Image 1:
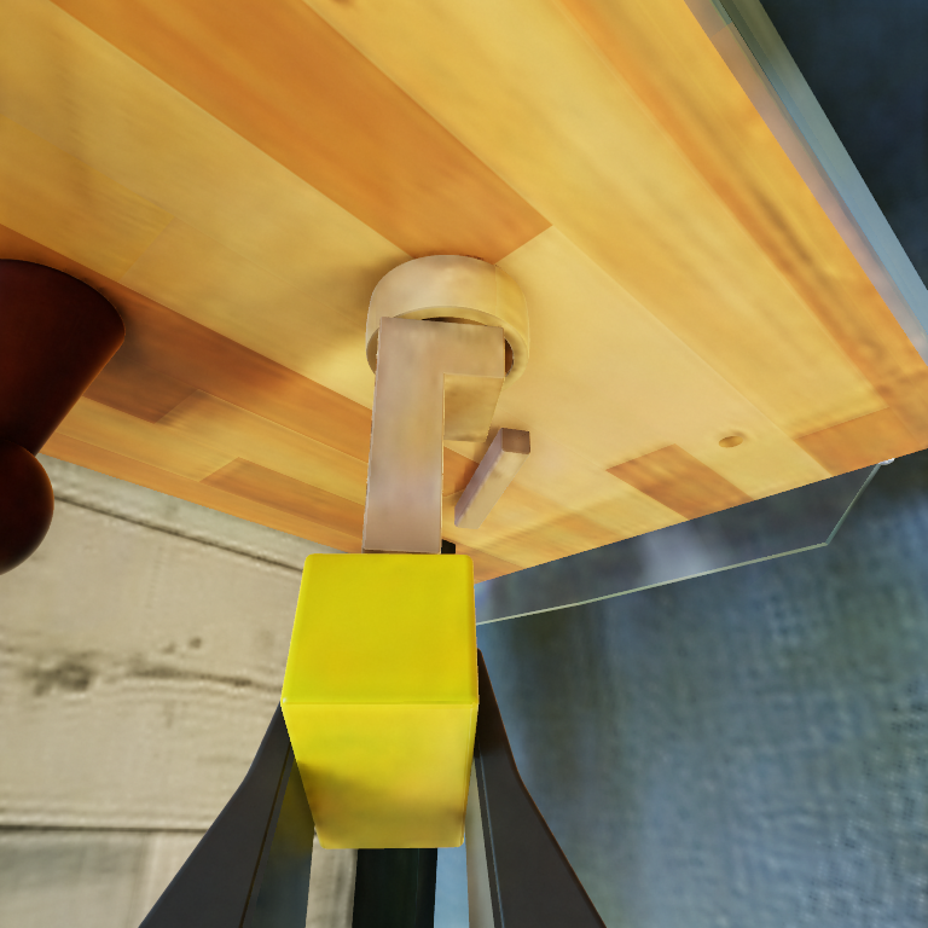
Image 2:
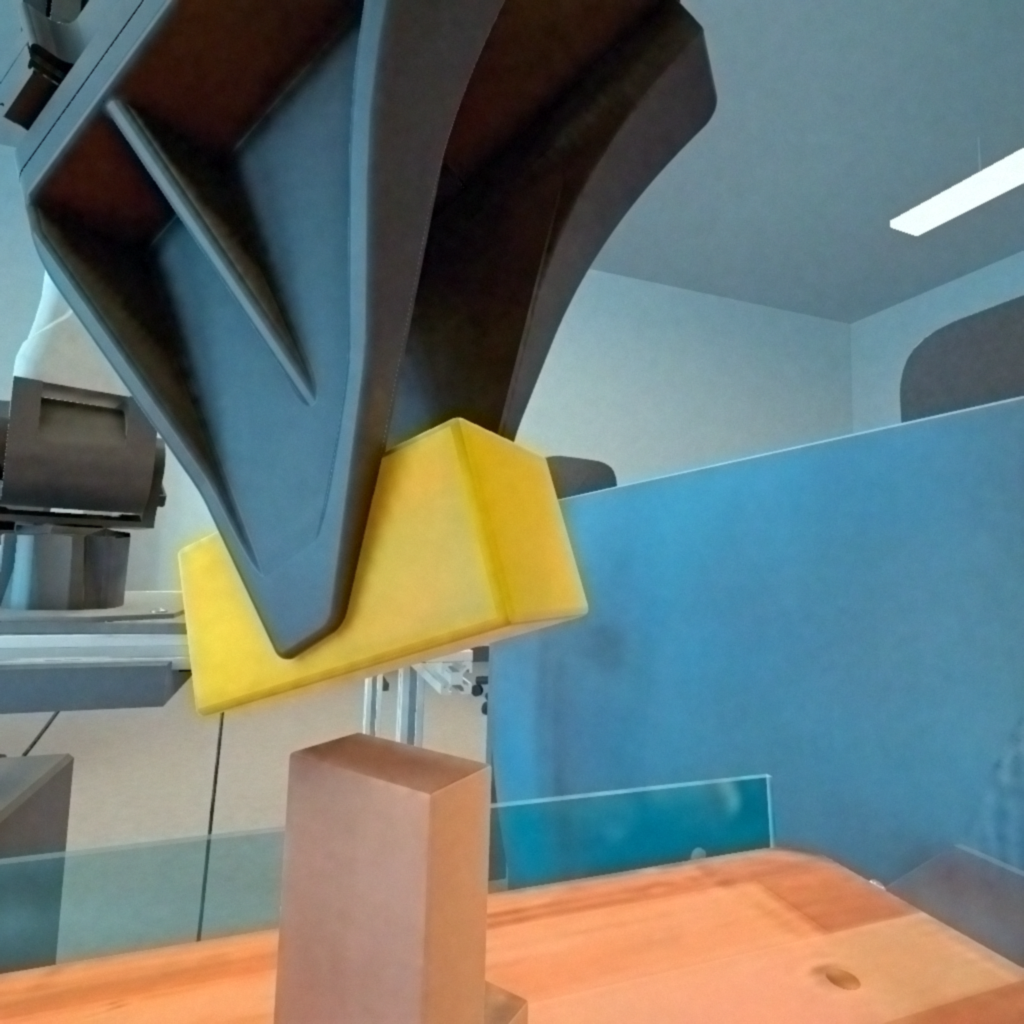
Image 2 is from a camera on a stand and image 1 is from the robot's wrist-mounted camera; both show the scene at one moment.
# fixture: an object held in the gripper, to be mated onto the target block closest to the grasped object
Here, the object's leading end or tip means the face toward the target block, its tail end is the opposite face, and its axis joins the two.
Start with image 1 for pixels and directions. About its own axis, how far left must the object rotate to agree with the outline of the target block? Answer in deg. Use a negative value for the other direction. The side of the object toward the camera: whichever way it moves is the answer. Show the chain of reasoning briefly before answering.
Across its leading end, its midline runs from (321, 645) to (466, 645)
Matched to the target block, that would run from (321, 642) to (465, 648)
So it's rolled about 4° left
=> -4

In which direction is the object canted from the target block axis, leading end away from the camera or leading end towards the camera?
away

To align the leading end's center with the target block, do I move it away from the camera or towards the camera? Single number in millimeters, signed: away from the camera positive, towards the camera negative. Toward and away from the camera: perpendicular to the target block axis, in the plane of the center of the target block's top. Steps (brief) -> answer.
Image 1: leading end at (394, 645), target block at (399, 577)
Image 2: leading end at (394, 665), target block at (391, 757)
Let g be the gap along the axis, d the offset away from image 1's camera, and s the offset to the right in image 1
s ≈ -0.3 mm
In image 1 it looks 13.6 mm out along the axis: 0.95 g + 0.32 d = 13.6
In image 2 it looks -0.1 mm across the axis (right is positive): 0.76 d + 0.65 s = -0.1
Solving: g = 14.3 mm, d = 0.1 mm
=> -0.1

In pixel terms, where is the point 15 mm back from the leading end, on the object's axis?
(390, 716)

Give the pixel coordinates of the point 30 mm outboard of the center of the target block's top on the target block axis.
(391, 728)

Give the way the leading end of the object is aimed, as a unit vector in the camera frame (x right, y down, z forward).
[-0.02, -0.69, 0.72]

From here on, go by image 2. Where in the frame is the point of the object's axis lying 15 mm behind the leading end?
(376, 576)

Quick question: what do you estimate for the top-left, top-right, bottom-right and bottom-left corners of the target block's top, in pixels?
(289, 752), (359, 730), (495, 762), (434, 793)

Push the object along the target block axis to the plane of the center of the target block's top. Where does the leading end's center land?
(390, 757)

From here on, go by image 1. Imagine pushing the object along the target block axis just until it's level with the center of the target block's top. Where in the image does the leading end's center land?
(397, 577)

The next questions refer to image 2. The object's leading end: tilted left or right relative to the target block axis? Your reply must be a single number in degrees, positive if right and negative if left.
14

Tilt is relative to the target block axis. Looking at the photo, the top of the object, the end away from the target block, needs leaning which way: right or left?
right
